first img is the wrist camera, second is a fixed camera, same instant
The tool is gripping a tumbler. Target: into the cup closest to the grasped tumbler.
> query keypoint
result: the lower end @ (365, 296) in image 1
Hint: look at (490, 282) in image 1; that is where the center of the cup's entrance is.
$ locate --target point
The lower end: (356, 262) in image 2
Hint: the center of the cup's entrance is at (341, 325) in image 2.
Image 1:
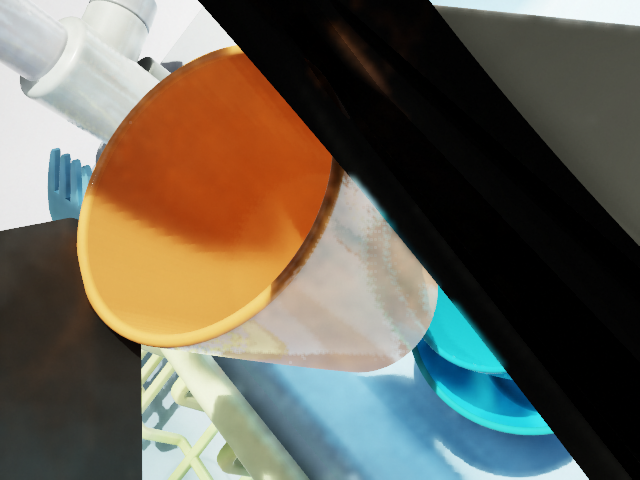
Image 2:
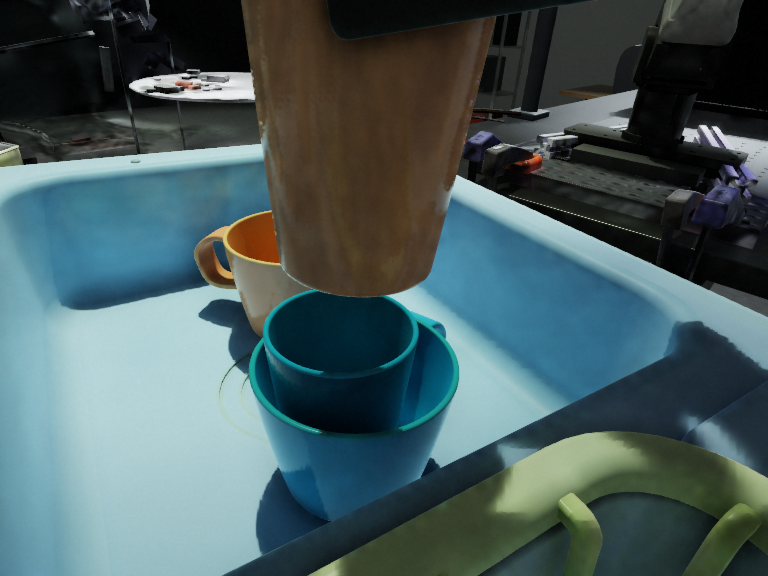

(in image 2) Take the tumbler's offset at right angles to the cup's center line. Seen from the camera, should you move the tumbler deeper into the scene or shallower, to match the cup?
Deeper
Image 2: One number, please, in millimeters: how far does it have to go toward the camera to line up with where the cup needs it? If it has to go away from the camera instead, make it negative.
-20 mm
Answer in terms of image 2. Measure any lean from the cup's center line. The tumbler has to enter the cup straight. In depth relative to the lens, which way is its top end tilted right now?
Away from the lens
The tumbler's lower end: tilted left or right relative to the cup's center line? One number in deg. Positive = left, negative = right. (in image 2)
+1
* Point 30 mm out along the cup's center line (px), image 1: (448, 235)
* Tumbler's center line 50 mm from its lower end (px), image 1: (207, 190)
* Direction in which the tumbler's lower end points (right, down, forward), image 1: [0.47, 0.35, 0.81]
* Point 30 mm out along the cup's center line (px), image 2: (343, 219)
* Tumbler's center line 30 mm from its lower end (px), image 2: (364, 105)
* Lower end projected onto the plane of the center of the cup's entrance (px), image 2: (353, 374)
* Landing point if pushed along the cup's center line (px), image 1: (418, 329)
